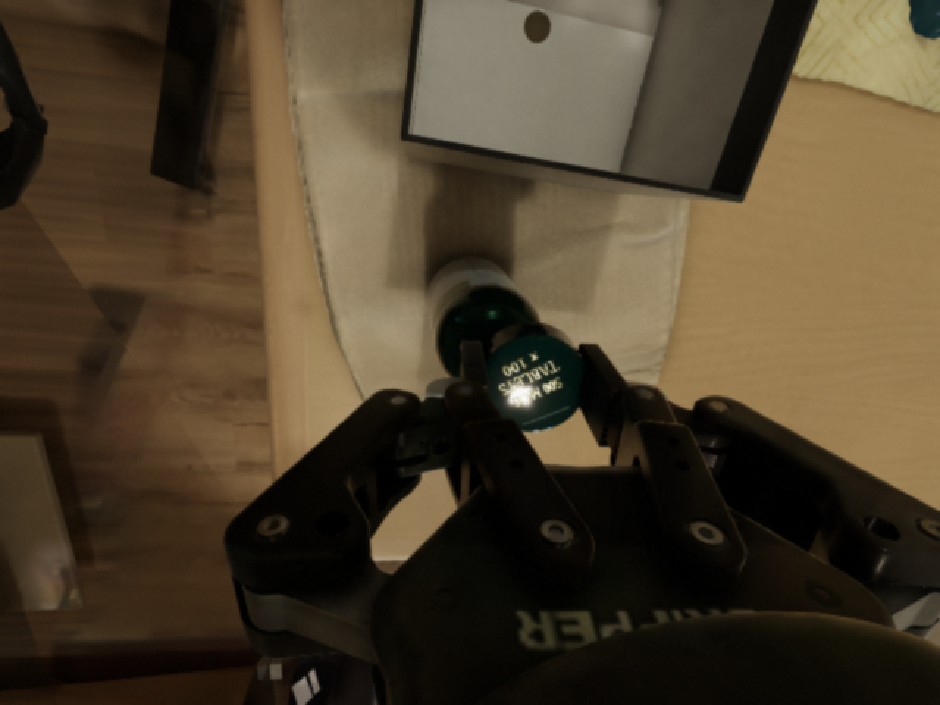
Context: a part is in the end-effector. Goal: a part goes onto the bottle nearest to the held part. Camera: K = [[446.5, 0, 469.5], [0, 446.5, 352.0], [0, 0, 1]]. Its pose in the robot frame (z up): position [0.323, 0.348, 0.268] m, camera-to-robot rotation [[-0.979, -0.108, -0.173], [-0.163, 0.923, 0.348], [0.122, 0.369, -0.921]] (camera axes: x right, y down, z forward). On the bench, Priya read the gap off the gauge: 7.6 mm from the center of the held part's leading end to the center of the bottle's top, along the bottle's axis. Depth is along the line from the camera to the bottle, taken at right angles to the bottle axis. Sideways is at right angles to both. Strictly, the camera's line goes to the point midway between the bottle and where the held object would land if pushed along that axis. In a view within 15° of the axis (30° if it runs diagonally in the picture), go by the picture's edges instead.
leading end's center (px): (528, 370)
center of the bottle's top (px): (499, 363)
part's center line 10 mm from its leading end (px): (531, 382)
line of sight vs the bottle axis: 26 deg
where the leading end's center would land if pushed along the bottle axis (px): (523, 362)
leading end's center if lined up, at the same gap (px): (503, 370)
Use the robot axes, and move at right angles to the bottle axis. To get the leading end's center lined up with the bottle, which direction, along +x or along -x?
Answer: +x
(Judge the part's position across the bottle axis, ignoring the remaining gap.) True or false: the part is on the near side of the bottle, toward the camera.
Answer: False
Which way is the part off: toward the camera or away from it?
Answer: Away from the camera, 5 mm.
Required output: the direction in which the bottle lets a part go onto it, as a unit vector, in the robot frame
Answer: [0.00, 0.00, -1.00]
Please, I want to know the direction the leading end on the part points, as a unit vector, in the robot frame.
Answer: [-0.11, -0.05, -0.99]
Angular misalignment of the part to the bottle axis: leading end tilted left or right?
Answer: right
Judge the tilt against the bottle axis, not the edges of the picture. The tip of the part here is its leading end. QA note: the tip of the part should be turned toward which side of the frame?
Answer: Left
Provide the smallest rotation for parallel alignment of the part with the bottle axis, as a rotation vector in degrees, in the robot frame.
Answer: [3, -6, 0]
